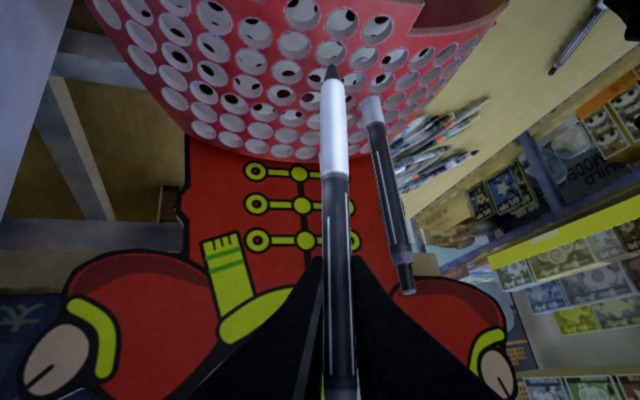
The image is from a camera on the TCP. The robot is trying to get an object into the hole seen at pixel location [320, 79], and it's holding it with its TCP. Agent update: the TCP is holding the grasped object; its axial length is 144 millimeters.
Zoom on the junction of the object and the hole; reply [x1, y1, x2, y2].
[260, 0, 410, 150]
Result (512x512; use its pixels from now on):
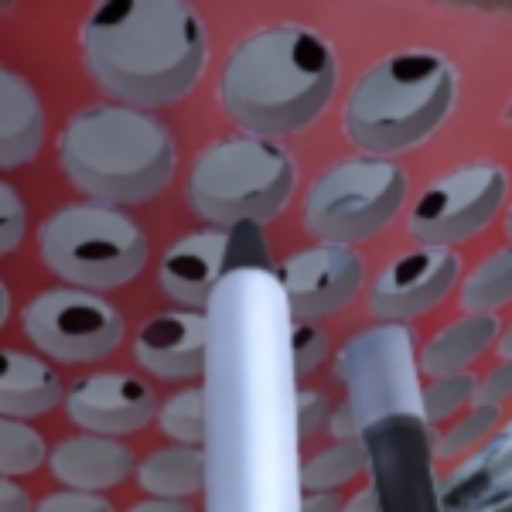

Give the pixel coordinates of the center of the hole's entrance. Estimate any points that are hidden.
x=207, y=270

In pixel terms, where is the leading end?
x=245, y=225

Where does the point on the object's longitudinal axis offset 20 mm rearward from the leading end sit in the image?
x=248, y=344

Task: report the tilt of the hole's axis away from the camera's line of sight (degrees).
44

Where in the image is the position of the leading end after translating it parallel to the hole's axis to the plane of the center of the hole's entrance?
x=242, y=209

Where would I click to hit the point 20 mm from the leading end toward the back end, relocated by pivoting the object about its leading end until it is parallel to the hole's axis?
x=265, y=340

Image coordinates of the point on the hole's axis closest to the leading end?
x=210, y=286

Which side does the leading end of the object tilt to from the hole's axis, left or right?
Right

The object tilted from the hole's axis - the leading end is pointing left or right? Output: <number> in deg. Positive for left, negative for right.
-6

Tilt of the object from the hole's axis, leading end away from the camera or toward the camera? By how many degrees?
1° toward

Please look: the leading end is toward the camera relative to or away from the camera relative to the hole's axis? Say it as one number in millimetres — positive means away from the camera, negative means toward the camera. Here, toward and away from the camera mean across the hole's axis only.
-9.2

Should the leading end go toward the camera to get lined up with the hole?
No
